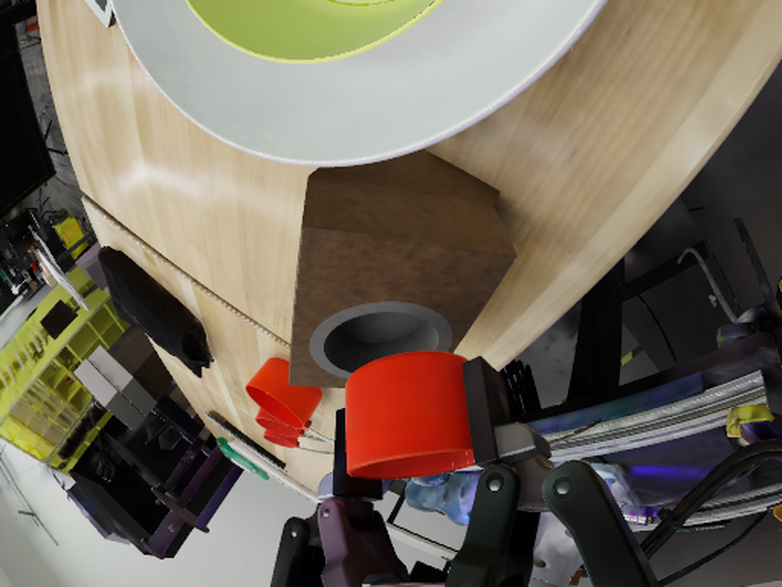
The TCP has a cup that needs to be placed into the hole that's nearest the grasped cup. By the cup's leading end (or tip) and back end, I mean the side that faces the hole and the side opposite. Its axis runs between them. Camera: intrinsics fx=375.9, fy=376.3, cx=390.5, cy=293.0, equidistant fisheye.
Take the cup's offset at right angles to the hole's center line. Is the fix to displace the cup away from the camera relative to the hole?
Yes
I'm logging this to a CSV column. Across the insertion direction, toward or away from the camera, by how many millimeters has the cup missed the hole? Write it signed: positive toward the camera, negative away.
18
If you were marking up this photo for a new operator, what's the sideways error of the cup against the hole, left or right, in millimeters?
Right, 10 mm
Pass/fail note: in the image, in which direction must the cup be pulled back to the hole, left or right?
Left
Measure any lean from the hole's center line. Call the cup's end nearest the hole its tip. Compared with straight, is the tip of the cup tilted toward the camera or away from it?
The tip is tilted 5° toward the camera.
